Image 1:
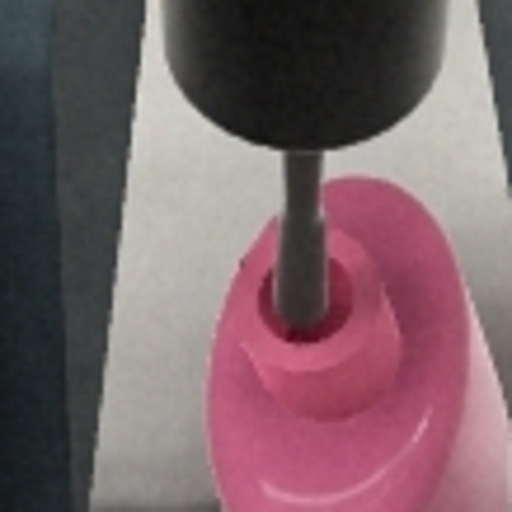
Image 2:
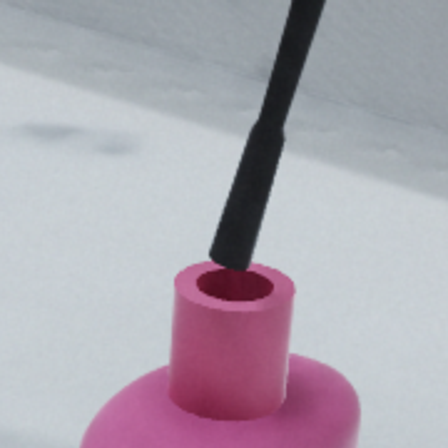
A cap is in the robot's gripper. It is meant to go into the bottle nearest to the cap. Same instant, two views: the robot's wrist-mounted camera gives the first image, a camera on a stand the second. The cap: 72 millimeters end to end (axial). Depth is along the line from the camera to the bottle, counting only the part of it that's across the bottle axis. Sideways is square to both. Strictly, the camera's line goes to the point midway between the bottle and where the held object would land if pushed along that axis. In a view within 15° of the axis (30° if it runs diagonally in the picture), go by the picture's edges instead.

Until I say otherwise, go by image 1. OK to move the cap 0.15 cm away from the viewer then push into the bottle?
Not yet. Swing the cap's back end 12° to the left, pivoting on its lower end. Then make that move, and push it straight in.
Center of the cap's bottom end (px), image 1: (301, 302)
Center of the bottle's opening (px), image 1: (305, 297)
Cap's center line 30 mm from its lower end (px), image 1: (304, 66)
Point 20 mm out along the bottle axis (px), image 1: (253, 184)
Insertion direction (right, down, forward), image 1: [0.18, 0.54, 0.82]
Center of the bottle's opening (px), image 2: (234, 284)
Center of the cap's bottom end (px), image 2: (229, 259)
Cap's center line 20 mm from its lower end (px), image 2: (295, 43)
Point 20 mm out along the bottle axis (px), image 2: (252, 65)
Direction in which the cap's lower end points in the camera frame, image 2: [-0.25, 0.76, 0.60]
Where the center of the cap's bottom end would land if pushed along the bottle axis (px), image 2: (226, 290)
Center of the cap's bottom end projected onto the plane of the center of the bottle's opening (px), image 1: (308, 317)
